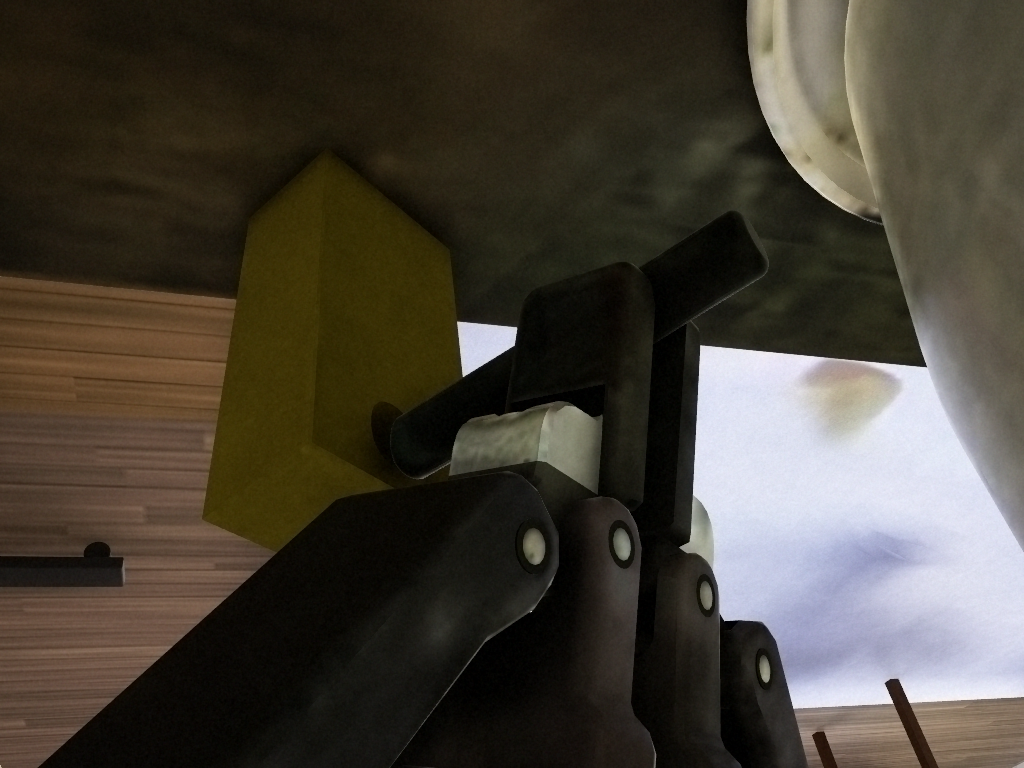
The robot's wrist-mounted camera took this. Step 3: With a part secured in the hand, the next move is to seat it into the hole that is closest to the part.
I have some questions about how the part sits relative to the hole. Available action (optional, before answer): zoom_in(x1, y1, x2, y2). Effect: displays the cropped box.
zoom_in(290, 330, 560, 600)
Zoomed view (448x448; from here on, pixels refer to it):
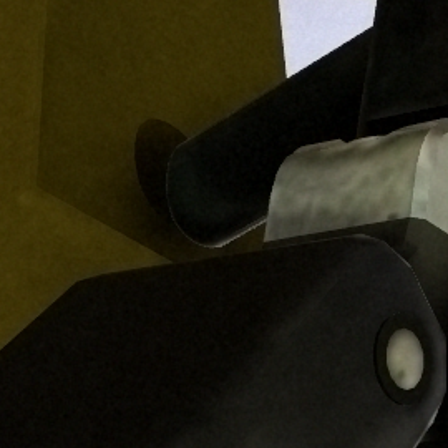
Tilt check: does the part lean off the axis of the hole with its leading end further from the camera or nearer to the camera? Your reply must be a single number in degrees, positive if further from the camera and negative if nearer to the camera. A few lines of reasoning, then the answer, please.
If it were straight, the part would be seen about 58° from end-on
It's seen about 56° from end-on
Its tail end leans 58 - 56 = 2° nearer to the camera, so its leading end points further from the camera
Final answer: 2
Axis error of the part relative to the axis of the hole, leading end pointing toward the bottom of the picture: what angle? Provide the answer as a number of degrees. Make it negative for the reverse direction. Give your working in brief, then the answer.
Leading end at [189, 201]
20 mm back along its center line: [326, 118]
If it were straight, that would be at [325, 111]
The difference has a component of 6.0 px toward the bottom of the picture
At about 9.54 px/mm, that's 6.0 / 9.54 = 0.6 mm
Its tail end leans asin(0.6 / 20) = 2° that way, so its leading end points toward the top of the picture
Final answer: -2
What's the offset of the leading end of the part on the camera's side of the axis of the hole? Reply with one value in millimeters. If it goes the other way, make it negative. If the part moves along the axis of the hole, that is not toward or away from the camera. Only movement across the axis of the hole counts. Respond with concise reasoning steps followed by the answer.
Leading end at [189, 201], hole at [175, 176]
Gap along the axis ≈ 3.9 mm
Pushed straight in, it lands at [164, 217]
Its miss has a component of 31.8 px nearer to the camera
Scale that way ≈ 4.83 px/mm
Offset = 31.8 / 4.83 = 6.6 mm
Final answer: 6.6
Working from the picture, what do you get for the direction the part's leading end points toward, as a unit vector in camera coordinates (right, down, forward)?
[-0.77, 0.47, 0.44]
